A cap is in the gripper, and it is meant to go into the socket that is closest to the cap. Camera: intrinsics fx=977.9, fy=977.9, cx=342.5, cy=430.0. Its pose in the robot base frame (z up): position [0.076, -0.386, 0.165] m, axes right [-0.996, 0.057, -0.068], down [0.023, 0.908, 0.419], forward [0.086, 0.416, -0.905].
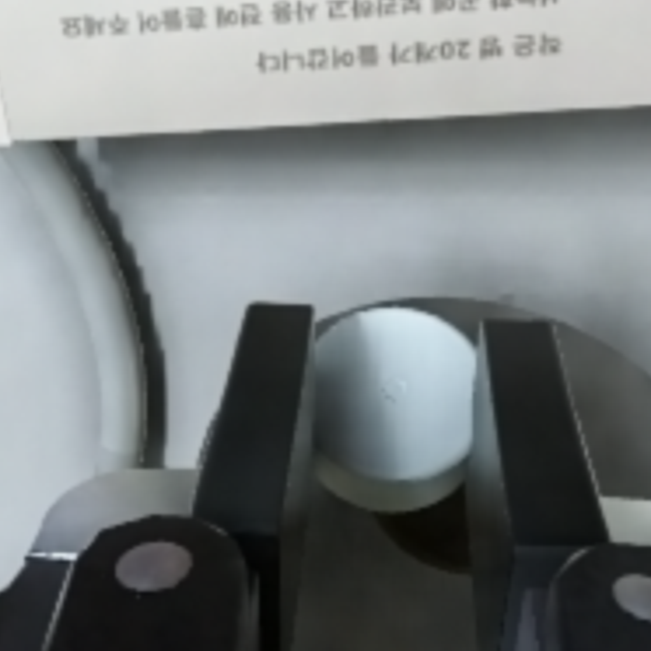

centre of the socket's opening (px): (466, 486)
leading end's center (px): (390, 425)
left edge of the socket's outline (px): (376, 466)
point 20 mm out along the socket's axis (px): (493, 389)
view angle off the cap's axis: 24 degrees
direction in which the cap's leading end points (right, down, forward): [0.00, 0.39, 0.92]
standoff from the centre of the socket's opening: 1.45 cm
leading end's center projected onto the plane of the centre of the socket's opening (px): (380, 493)

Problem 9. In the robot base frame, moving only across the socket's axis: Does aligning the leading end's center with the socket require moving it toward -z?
yes

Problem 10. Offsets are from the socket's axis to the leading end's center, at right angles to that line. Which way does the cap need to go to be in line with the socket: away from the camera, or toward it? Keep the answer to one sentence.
It needs to go away from the camera.

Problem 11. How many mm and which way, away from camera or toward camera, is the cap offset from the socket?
4.1 mm toward the camera.

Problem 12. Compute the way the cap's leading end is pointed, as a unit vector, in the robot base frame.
[0.09, 0.74, -0.67]

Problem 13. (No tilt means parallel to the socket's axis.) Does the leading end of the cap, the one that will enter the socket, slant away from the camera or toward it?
away

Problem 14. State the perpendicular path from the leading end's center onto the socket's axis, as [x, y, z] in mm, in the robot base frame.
[-11.3, 0.5, -2.4]
